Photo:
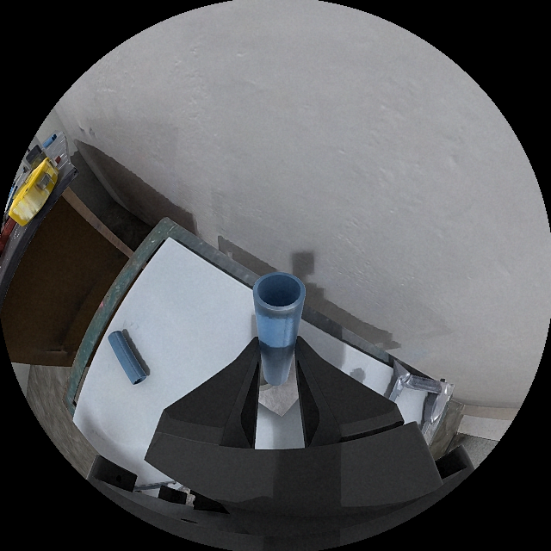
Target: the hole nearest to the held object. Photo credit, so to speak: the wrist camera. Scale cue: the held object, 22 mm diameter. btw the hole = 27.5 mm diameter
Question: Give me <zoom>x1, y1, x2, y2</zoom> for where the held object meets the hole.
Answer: <zoom>220, 310, 360, 450</zoom>
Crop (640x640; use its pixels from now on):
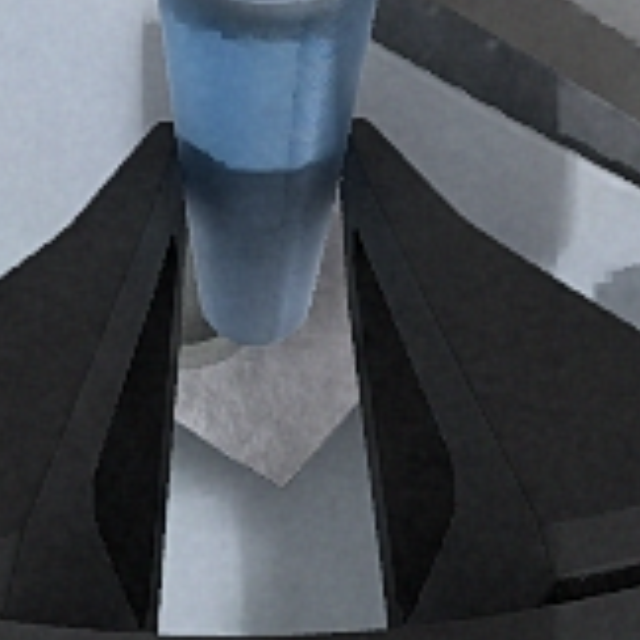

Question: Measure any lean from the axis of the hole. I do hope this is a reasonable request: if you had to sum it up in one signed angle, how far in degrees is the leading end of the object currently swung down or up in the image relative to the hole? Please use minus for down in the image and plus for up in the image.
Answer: -27°

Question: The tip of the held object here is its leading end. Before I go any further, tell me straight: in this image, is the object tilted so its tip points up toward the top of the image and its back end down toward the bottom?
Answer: No

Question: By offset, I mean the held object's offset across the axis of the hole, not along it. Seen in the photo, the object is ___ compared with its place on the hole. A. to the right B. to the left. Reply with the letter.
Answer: A

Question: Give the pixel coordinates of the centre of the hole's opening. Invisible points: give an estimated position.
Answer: (184, 294)

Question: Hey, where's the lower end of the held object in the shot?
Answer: (255, 294)

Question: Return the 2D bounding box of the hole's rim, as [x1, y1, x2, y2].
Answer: [116, 229, 251, 356]

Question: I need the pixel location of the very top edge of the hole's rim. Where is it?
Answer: (184, 229)

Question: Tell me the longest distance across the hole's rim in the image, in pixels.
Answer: 135

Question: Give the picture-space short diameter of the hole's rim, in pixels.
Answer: 126

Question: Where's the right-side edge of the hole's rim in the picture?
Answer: (252, 294)

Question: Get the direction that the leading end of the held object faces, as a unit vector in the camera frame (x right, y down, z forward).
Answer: [-0.01, 0.73, 0.68]

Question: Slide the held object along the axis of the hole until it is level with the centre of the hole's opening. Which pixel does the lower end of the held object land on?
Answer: (253, 290)
